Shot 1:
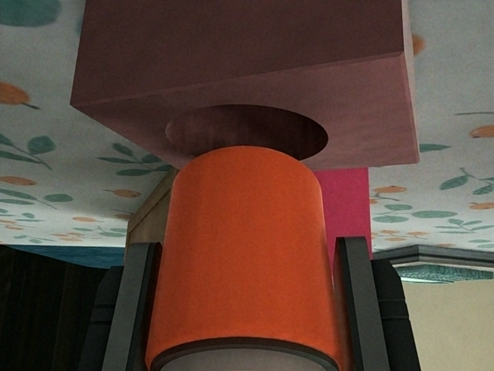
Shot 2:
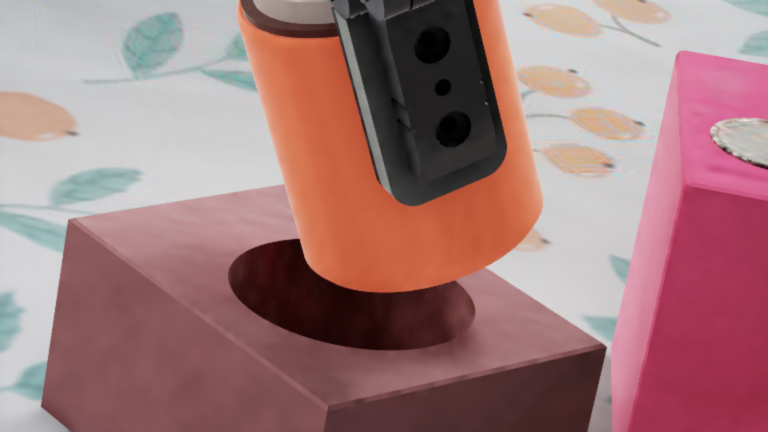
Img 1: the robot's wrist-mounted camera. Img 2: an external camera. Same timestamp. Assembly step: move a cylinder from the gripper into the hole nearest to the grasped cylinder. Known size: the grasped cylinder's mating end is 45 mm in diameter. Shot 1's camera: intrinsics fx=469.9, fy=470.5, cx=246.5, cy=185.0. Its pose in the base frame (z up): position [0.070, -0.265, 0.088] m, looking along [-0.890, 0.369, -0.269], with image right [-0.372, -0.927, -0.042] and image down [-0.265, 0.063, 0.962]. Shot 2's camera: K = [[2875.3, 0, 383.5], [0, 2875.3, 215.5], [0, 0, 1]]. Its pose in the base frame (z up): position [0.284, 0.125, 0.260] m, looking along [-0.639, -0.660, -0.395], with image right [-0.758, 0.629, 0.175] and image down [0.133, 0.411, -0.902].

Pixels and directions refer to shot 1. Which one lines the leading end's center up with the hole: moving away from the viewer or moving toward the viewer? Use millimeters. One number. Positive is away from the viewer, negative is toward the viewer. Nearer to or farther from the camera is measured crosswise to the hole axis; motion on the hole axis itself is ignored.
-11.7

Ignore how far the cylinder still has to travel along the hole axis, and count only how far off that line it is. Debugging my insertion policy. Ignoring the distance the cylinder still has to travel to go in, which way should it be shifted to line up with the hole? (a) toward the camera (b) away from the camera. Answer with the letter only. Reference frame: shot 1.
a

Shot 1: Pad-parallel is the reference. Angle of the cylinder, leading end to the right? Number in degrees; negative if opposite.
0

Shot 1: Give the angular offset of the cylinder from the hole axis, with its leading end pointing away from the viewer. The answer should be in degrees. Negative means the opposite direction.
23

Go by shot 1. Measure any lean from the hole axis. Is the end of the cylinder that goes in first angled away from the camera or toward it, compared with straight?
away

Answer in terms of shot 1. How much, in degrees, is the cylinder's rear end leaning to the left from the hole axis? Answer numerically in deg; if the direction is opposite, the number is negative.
-1
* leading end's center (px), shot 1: x=247, y=196
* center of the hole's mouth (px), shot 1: x=247, y=140
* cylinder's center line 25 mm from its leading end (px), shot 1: x=245, y=271
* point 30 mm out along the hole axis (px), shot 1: x=242, y=247
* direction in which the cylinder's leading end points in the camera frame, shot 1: [0.02, -0.78, 0.63]
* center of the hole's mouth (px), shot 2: x=352, y=292
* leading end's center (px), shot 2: x=424, y=227
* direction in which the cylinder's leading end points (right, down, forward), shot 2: [0.22, 0.85, 0.49]
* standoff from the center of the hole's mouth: 13.1 mm
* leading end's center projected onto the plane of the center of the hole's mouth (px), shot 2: x=411, y=292
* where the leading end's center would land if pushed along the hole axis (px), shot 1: x=249, y=154

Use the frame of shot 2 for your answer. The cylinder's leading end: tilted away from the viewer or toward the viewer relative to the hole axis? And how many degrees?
8° away
